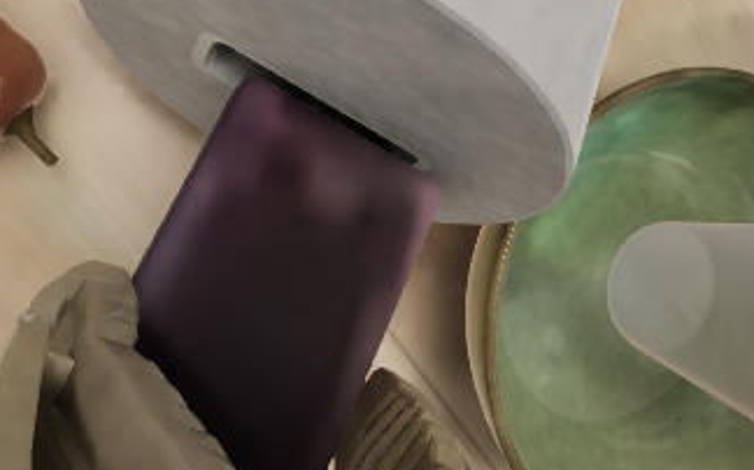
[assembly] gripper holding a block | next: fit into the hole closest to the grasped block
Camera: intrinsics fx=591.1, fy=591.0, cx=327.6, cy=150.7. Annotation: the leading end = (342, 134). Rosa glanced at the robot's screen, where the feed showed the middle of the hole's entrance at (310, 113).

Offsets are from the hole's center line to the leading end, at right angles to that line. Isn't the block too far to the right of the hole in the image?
Yes

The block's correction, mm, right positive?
-10.5 mm

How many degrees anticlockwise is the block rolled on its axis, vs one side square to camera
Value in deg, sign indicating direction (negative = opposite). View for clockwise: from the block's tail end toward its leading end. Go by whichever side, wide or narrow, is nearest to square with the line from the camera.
-16.0

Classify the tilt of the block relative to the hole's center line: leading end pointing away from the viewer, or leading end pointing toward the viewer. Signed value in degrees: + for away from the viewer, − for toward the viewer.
-6.0

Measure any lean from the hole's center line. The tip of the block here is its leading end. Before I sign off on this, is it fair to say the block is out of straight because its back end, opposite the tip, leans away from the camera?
Yes

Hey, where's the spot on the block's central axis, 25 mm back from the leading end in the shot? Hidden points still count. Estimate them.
(303, 216)

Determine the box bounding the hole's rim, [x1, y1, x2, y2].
[199, 38, 423, 173]

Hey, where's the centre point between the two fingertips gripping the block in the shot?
(236, 350)

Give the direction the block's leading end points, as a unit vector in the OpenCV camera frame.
[0.42, -0.87, 0.24]

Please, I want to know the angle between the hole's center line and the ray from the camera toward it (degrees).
67.4

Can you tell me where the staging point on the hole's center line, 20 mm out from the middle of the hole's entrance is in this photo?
(280, 176)

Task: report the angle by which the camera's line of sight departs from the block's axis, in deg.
73.9

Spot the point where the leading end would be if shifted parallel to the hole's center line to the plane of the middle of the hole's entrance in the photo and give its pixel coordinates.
(344, 129)
